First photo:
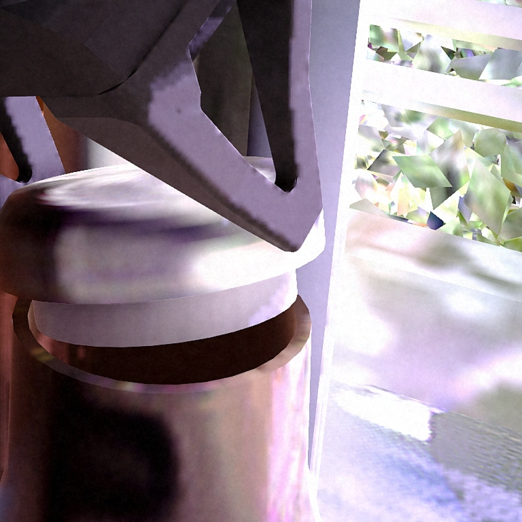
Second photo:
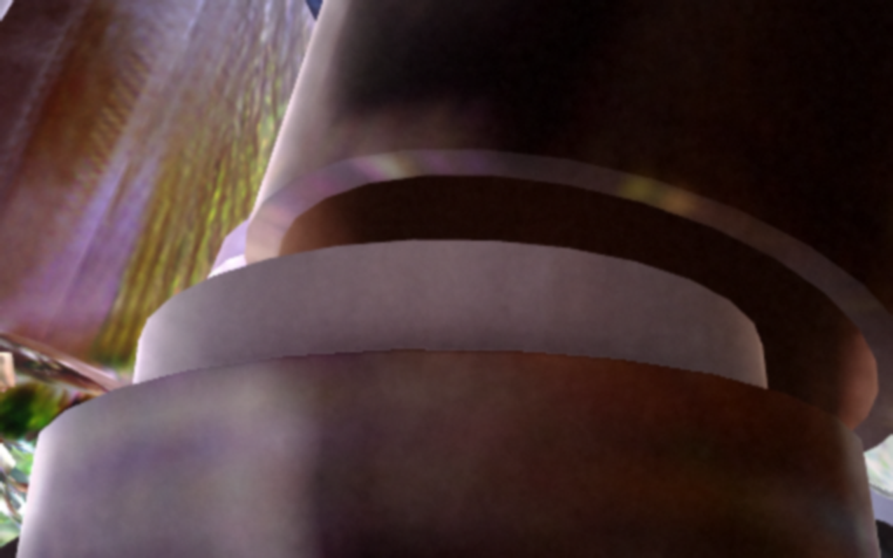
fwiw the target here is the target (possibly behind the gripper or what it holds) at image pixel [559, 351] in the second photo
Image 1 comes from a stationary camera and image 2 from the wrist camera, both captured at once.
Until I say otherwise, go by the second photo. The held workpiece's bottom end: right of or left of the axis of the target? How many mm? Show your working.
Leading end at (449, 374), target at (559, 351)
Gap along the axis ≈ 10.6 mm
Pushed straight in, it lands at (474, 291)
Its miss has a component of 97.8 px left
Scale that way ≈ 8.53 px/mm
Offset = 97.8 / 8.53 = 11.5 mm
Answer: left, 11.5 mm
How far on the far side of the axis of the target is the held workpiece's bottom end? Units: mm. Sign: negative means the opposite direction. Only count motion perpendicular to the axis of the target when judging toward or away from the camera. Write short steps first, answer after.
The second photo: leading end at (449, 374), target at (559, 351)
The first photo: leading end at (167, 304), target at (163, 312)
Let g be the gap along the axis, d the offset away from the second photo's camera, and s the offset to the right in the second photo
s ≈ -11.5 mm
In the second photo it looks 5.3 mm out along the axis: 0.91 g + 0.42 d + 0.02 s = 5.3
In the first photo it looks 0.8 mm across the axis (right is positive): 0.73 d - 0.69 s = 0.8
Solving: g = 10.6 mm, d = -9.8 mm
Answer: -9.8
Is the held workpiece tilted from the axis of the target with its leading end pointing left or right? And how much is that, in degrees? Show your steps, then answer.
Leading end at (449, 374)
10 mm back along its center line: (449, 464)
If it were straight, that would be at (425, 459)
The difference has a component of 24.3 px right
At about 9.49 px/mm, that's 24.3 / 9.49 = 2.6 mm
Its rear end leans asin(2.6 / 10) = 15° that way, so its leading end points left
Answer: left, 15°
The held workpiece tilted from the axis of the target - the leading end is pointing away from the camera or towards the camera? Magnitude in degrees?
towards, 3°
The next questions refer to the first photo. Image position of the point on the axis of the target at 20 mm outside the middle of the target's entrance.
(166, 245)
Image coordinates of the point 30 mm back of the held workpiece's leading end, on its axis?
(153, 187)
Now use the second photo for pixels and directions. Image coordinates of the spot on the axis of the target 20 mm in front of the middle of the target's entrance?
(521, 508)
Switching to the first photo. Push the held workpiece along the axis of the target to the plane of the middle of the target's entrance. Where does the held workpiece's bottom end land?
(166, 340)
